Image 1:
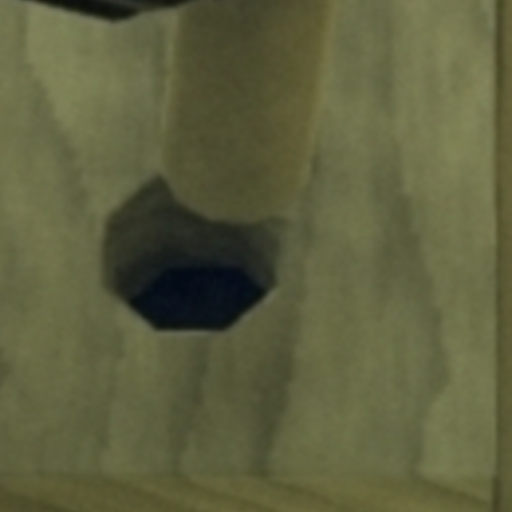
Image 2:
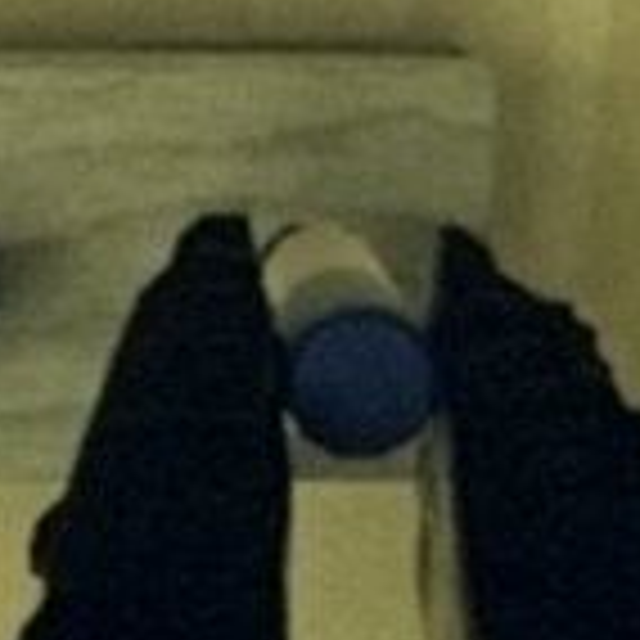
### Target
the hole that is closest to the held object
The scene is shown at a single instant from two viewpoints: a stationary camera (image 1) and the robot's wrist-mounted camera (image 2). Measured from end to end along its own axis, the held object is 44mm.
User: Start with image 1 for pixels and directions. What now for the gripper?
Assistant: Tilt the held object's rear end 7 degrees left, pivoting on its leading end. Move the held object 2.9 mm left. Then slide it straight in.
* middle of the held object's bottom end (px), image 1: (234, 160)
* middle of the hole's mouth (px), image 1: (193, 251)
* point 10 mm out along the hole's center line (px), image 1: (184, 168)
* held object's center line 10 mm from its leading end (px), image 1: (247, 69)
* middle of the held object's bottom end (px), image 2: (320, 280)
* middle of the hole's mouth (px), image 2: (313, 283)
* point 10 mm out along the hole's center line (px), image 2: (321, 314)
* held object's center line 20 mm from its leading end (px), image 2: (336, 319)
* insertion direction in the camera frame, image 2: [-0.03, -0.26, 0.96]
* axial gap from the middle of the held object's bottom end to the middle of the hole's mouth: 10.6 mm
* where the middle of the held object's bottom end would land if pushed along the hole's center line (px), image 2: (311, 249)
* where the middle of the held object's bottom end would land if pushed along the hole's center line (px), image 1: (242, 248)
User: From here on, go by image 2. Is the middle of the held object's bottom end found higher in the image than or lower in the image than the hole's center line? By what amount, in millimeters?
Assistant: 2.9 mm higher
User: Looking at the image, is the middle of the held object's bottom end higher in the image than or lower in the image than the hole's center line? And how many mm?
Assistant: 2.9 mm higher
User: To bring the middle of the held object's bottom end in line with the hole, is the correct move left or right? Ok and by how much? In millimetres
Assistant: 0.1 mm right
